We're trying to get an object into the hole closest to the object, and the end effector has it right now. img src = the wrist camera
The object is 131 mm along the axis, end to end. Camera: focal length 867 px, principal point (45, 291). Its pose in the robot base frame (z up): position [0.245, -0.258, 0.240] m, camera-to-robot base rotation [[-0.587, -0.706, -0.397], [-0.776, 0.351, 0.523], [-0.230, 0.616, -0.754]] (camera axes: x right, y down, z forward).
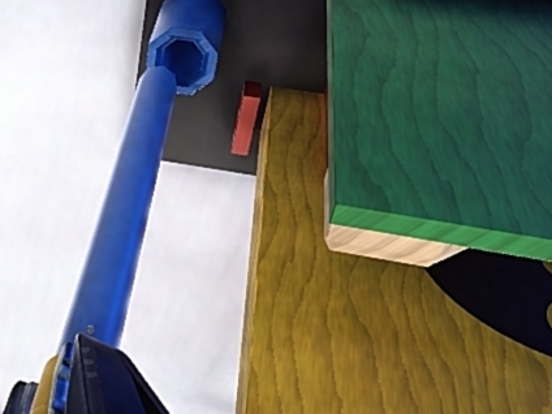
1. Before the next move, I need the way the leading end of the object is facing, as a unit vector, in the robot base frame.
[0.00, 0.03, -1.00]
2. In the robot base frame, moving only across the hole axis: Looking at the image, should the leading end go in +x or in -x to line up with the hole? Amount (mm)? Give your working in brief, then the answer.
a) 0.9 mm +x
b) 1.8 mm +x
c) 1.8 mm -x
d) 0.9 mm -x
Move right ≈ 4.2 mm, along [-0.73, -0.68, 0.00]
Move away from the camera ≈ -1.8 mm, along [-0.68, 0.73, 0.00]
x: 4.2 × -0.73 + -1.8 × -0.68 = -1.8 mm
Answer: c
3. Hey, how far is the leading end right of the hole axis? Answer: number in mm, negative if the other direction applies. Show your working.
Leading end at (159, 78), hole at (181, 62)
Gap along the axis ≈ 8.9 mm
Pushed straight in, it lands at (163, 64)
Its miss has a component of 16.2 px left
Scale that way ≈ 3.83 px/mm
Offset = 16.2 / 3.83 = 4.2 mm
Answer: -4.2
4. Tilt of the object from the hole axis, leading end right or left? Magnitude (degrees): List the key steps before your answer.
Leading end at (159, 78)
50 mm back along its center line: (133, 177)
If it were straight, that would be at (128, 180)
The difference has a component of 4.1 px right
At about 4.74 px/mm, that's 4.1 / 4.74 = 0.9 mm
Its rear end leans asin(0.9 / 50) = 1° that way, so its leading end points left
Answer: 1 degree left
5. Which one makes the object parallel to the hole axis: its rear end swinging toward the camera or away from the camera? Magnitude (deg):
1 degree away
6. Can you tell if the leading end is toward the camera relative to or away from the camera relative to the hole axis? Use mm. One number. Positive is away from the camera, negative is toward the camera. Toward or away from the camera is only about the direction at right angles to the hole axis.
1.8
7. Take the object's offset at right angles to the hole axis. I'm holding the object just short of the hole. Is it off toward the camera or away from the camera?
It's off away from the camera.
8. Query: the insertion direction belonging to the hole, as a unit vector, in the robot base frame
[0.00, 0.00, -1.00]
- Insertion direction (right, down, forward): [0.23, -0.62, 0.75]
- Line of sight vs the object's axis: 25 degrees
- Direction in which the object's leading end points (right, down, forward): [0.21, -0.61, 0.77]
